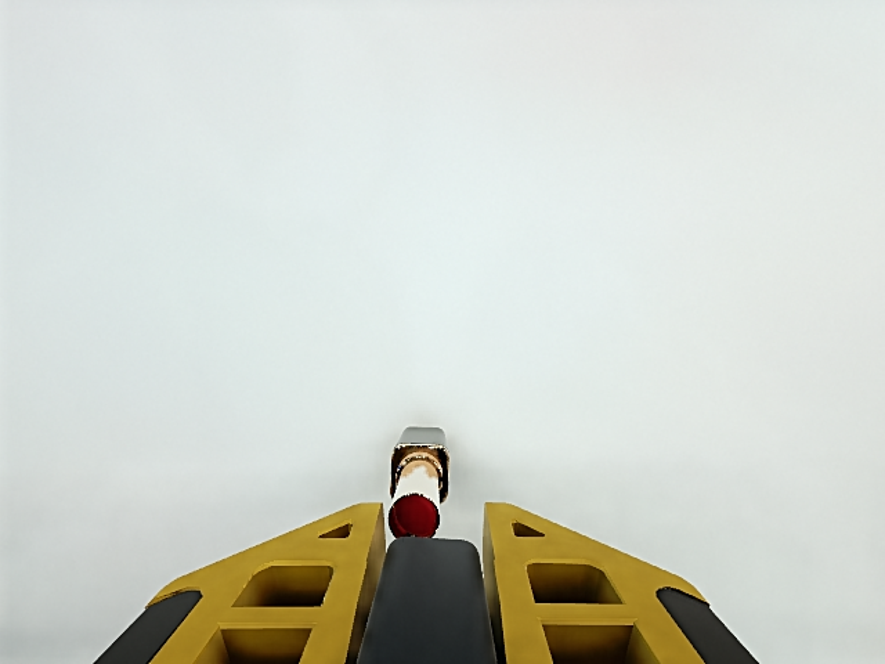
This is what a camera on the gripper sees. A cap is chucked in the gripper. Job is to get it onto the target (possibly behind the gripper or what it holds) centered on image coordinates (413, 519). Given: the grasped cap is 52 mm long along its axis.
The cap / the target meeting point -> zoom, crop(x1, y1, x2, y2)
crop(320, 434, 550, 664)
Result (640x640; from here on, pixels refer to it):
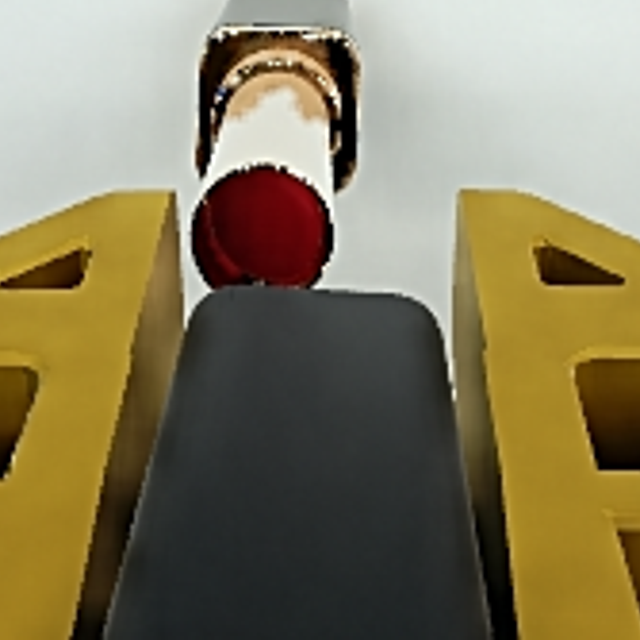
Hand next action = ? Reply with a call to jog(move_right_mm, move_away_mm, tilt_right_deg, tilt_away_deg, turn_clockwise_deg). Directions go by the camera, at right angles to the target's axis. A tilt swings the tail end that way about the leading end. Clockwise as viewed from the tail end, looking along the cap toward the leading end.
jog(-3.6, -7.5, 1, -4, 0)
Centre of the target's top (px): (261, 236)
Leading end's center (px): (310, 420)
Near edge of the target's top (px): (266, 160)
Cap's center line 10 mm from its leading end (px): (305, 521)
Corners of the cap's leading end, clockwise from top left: (187, 281), (447, 296), (433, 560), (172, 545)
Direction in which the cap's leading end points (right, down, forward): [0.00, 0.02, 1.00]
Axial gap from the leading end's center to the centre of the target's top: 8.6 mm
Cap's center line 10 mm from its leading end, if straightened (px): (309, 507)
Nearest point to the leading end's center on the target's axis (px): (256, 280)
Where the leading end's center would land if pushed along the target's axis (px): (310, 362)
